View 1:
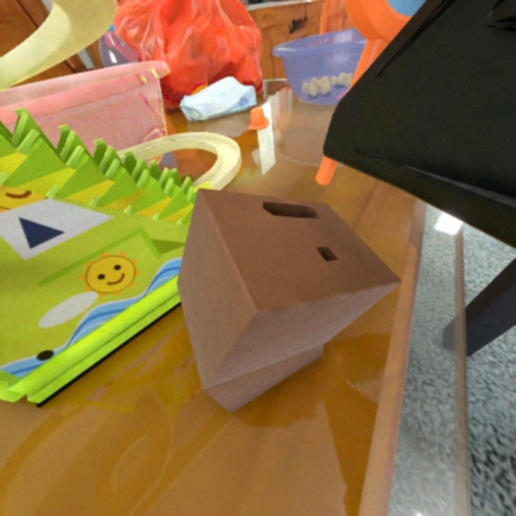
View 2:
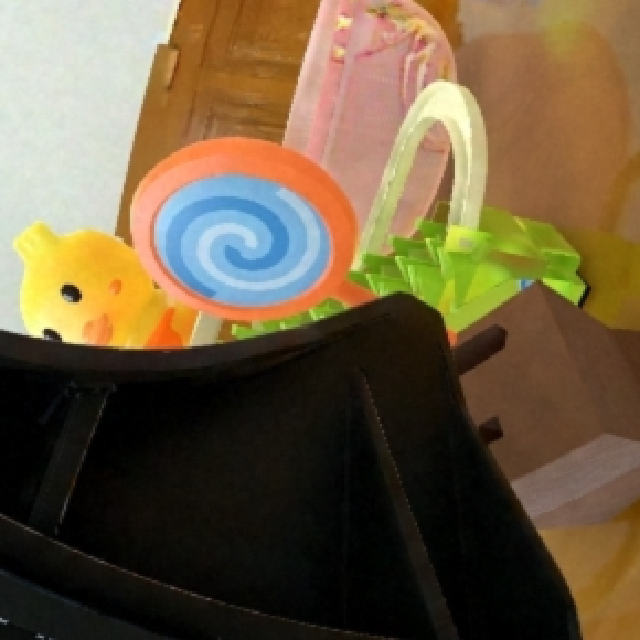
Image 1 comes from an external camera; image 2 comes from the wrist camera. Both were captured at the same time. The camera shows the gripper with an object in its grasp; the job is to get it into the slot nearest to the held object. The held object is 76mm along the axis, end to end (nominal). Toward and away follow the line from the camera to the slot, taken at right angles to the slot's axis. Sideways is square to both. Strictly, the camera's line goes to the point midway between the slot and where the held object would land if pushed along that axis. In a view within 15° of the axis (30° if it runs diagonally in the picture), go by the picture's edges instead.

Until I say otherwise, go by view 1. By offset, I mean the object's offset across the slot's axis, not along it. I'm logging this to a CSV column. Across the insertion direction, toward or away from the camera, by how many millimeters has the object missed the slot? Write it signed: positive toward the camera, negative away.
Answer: -1.8
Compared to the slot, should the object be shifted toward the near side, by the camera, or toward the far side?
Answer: Toward the near side, 1.8 mm.
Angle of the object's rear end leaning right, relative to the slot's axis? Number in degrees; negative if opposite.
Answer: -10
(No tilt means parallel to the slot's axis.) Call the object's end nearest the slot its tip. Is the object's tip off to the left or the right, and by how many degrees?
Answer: The right, 10°
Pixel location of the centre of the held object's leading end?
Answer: (321, 184)
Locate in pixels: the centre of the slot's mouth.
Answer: (292, 210)
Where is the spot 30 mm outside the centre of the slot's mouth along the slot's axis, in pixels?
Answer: (345, 115)
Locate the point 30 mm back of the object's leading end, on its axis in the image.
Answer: (369, 61)
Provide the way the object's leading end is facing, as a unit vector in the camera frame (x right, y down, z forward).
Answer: [-0.21, 0.77, 0.60]
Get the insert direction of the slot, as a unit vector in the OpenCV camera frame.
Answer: [-0.37, 0.68, 0.63]
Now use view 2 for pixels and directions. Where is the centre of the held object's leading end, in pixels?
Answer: (452, 341)
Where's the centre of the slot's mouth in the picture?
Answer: (466, 356)
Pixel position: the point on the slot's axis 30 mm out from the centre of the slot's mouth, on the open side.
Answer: (384, 320)
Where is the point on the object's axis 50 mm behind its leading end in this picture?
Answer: (261, 249)
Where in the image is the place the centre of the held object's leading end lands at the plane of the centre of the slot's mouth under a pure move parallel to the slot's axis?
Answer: (481, 353)
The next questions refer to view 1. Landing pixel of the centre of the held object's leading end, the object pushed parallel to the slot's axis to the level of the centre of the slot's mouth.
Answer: (302, 213)
